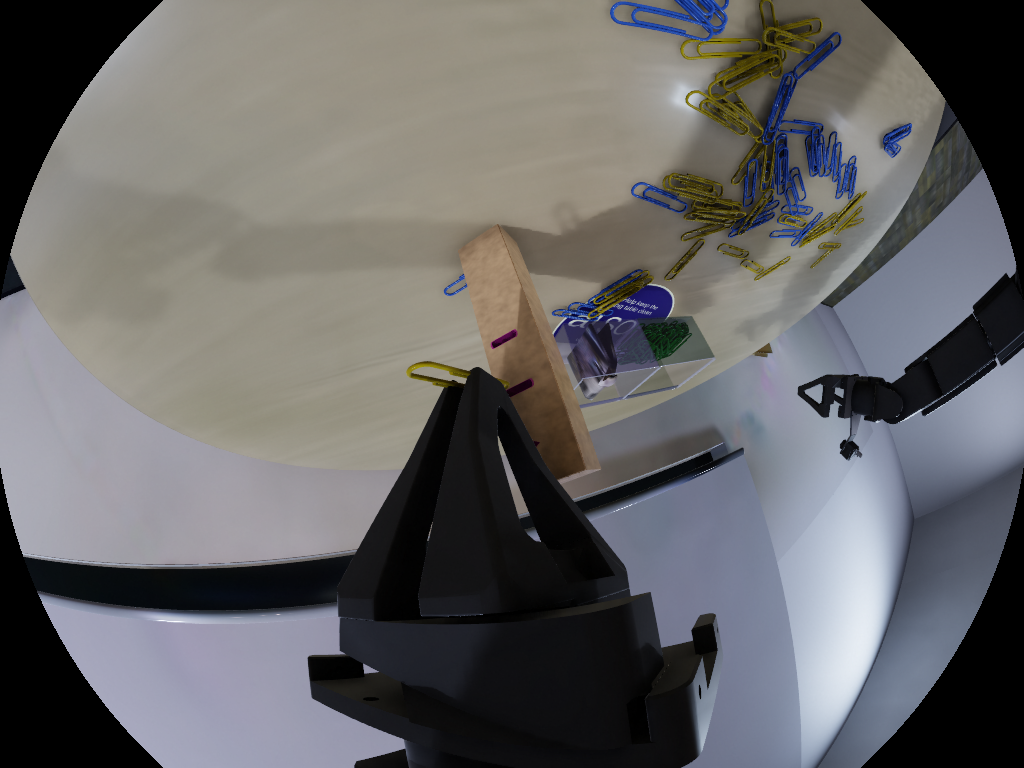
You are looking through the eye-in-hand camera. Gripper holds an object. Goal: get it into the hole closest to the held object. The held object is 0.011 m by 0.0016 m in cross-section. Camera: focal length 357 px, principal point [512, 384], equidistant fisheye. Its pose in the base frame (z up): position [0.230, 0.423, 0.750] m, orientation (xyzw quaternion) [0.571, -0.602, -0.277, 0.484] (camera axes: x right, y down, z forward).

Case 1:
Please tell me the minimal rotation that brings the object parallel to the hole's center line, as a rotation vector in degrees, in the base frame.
[-3, 4, -2]
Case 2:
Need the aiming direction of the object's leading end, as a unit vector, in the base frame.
[-0.76, -0.64, -0.08]
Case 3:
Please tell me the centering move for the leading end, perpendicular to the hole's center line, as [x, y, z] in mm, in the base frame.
[0.9, -1.2, -2.2]
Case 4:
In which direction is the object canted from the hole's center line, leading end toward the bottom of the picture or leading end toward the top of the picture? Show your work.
Leading end at [503, 389]
50 mm back along its center line: [409, 369]
If it were straight, that would be at [410, 353]
The difference has a component of 14.6 px toward the bottom of the picture
At about 3.61 px/mm, that's 14.6 / 3.61 = 4.0 mm
Its back end leans asin(4.0 / 50) = 5° that way, so its leading end points toward the top of the picture
So: up
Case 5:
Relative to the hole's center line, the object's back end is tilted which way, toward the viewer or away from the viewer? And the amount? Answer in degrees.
toward, 2 deg
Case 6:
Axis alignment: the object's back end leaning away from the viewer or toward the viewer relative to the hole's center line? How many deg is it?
toward, 2 deg
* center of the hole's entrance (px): [518, 388]
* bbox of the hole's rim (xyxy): [506, 379, 532, 397]
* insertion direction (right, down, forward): [0.50, 0.21, 0.84]
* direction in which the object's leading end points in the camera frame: [0.50, 0.12, 0.86]
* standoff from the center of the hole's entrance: 11.1 mm
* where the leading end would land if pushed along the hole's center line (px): [517, 394]
